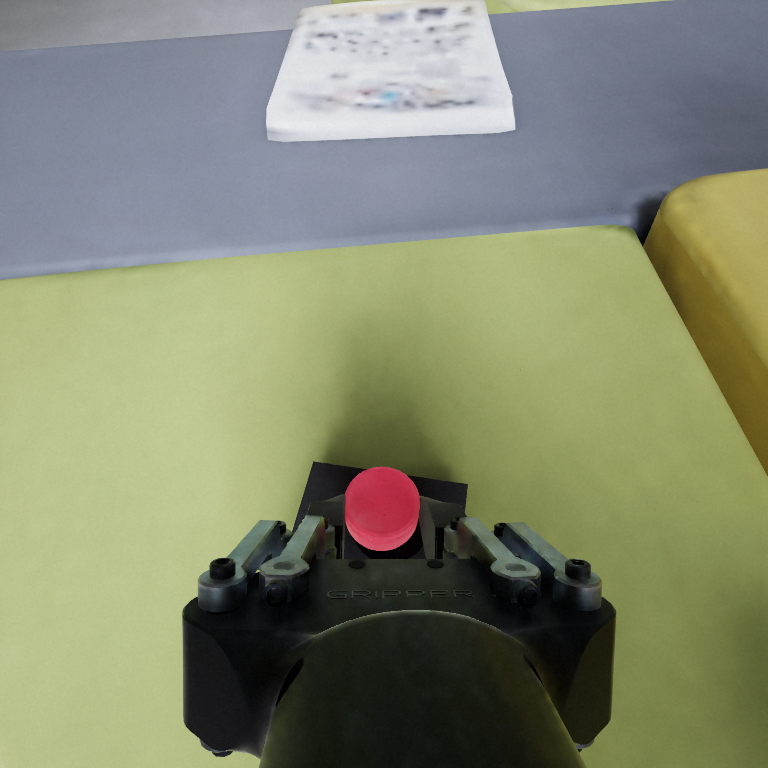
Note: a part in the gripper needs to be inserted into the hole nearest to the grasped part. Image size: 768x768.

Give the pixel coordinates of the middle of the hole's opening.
[390, 524]
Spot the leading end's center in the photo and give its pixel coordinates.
[381, 517]
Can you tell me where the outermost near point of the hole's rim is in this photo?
[394, 562]
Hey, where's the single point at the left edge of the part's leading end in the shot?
[346, 520]
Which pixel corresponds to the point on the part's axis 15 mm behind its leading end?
[382, 503]
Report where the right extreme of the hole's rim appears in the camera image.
[428, 519]
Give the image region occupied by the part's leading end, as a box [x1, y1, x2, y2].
[346, 485, 416, 552]
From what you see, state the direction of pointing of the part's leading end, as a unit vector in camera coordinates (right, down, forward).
[-0.02, 0.60, 0.80]
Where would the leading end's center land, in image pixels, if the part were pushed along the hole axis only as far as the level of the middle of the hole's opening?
[382, 523]
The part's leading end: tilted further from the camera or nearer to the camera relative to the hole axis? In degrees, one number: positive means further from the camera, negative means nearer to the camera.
1
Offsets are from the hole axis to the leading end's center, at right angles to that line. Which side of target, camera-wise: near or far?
Far.
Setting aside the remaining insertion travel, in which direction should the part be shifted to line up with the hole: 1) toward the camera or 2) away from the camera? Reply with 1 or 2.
1
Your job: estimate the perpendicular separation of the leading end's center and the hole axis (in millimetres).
4 mm
